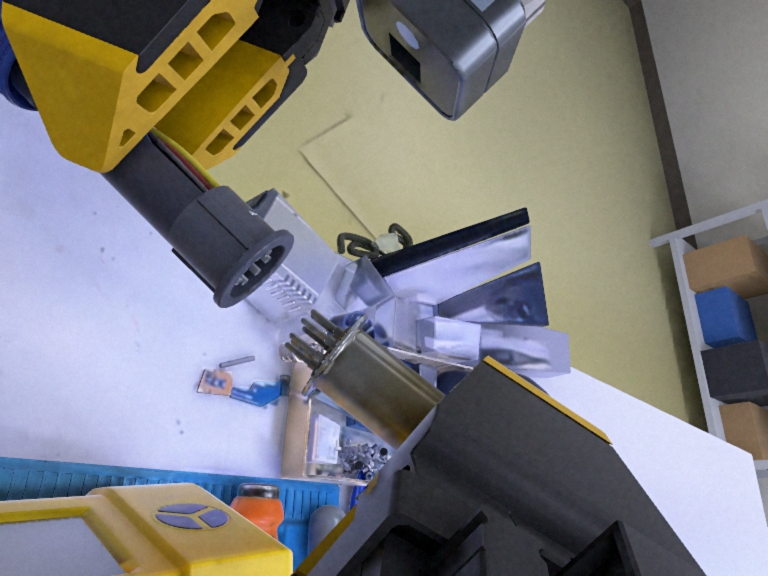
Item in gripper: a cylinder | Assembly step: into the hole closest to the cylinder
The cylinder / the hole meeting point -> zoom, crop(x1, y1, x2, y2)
crop(120, 170, 440, 490)
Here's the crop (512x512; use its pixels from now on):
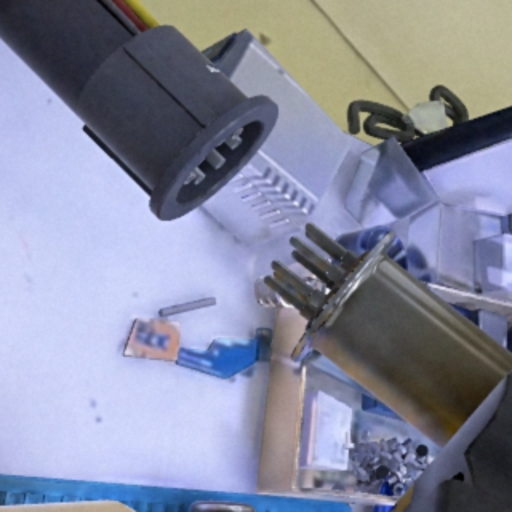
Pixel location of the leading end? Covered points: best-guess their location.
[286, 251]
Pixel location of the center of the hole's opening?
[220, 163]
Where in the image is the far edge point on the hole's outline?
[230, 173]
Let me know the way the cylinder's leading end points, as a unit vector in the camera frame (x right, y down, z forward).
[-0.79, -0.61, 0.07]
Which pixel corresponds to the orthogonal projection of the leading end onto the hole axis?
[299, 240]
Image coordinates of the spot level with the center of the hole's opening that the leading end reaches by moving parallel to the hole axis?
[207, 172]
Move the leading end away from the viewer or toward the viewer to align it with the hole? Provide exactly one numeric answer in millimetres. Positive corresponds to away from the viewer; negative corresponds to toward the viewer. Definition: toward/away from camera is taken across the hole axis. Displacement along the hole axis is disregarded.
1.7
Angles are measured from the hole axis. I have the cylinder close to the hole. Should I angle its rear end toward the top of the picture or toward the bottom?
Bottom
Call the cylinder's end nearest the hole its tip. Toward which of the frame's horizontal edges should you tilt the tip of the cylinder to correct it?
Toward the top edge
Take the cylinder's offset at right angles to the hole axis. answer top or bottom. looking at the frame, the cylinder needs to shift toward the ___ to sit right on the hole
top
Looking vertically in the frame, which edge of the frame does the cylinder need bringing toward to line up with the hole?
The top edge
